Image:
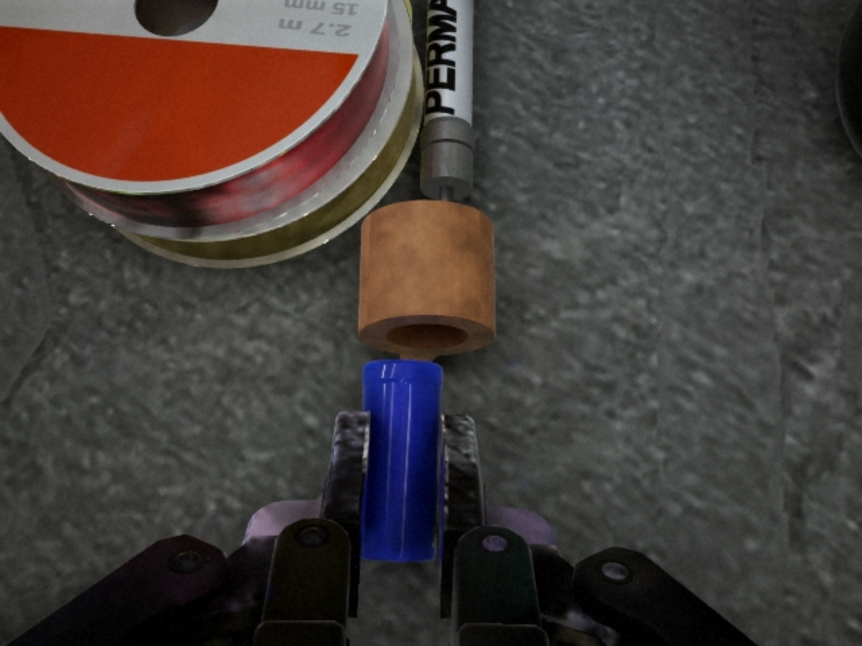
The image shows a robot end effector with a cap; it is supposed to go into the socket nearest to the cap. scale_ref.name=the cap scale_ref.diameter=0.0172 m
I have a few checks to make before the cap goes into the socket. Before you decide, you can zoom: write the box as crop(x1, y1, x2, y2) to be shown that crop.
crop(150, 266, 530, 646)
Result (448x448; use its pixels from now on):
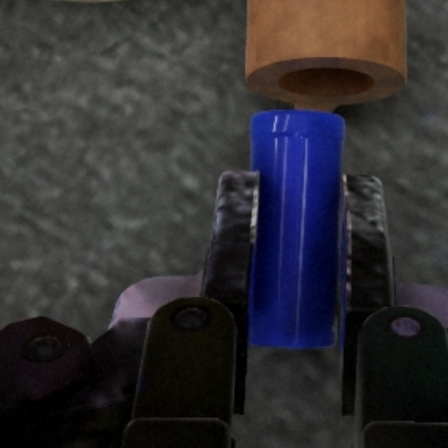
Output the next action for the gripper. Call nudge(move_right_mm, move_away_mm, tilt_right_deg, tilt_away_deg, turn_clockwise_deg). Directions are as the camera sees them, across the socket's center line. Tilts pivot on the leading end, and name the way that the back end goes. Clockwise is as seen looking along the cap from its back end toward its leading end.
nudge(5.2, 2.2, 1, -7, 0)
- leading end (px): (297, 116)
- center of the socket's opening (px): (326, 82)
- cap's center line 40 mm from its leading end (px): (291, 343)
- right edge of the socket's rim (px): (374, 83)
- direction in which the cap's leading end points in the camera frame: [0.02, -0.98, 0.20]
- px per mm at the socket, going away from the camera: 1.6
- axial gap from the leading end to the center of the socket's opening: 7 mm
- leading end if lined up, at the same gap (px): (325, 119)
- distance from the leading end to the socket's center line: 6 mm
